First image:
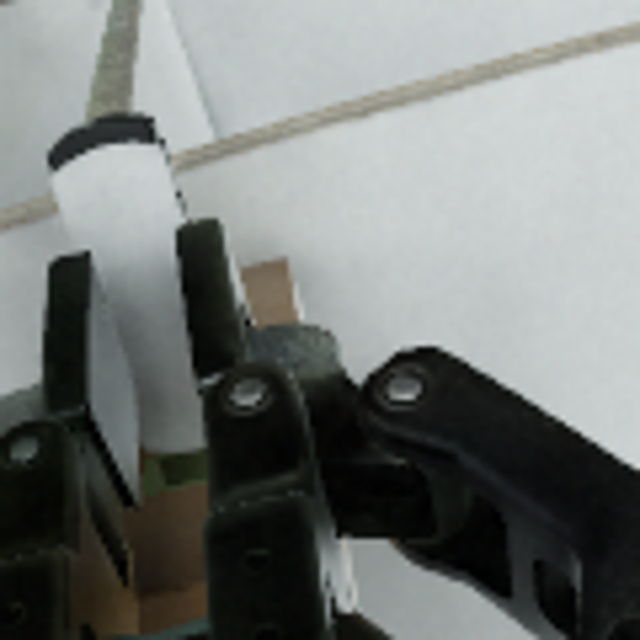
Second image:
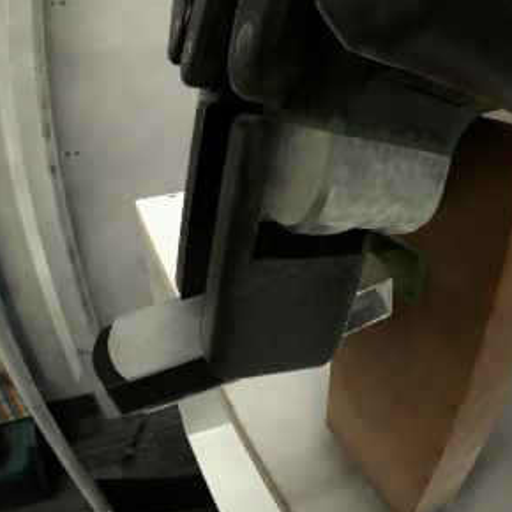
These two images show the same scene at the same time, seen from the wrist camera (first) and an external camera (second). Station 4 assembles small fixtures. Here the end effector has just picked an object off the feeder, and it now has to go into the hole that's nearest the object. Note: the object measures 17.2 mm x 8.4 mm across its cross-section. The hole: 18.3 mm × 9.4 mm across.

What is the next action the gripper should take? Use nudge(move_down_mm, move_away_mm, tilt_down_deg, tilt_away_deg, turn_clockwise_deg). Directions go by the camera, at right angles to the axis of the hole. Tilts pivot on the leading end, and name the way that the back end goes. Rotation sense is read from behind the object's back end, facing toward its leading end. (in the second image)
nudge(-1.8, -0.4, -6, -4, 0)
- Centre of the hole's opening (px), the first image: (210, 461)
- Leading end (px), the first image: (202, 447)
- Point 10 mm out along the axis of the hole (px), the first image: (192, 410)
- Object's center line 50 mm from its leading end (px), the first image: (108, 157)
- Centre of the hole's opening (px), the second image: (385, 257)
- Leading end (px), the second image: (379, 268)
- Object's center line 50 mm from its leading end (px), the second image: (130, 361)
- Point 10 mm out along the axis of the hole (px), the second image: (344, 269)
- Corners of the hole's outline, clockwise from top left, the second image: (361, 220), (418, 255), (411, 299), (358, 259)
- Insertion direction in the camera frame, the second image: [0.91, -0.19, 0.36]
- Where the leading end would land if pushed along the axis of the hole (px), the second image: (386, 266)
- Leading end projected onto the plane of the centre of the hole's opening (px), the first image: (205, 456)
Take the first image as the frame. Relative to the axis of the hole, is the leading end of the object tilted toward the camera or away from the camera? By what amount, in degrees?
Toward, 7°
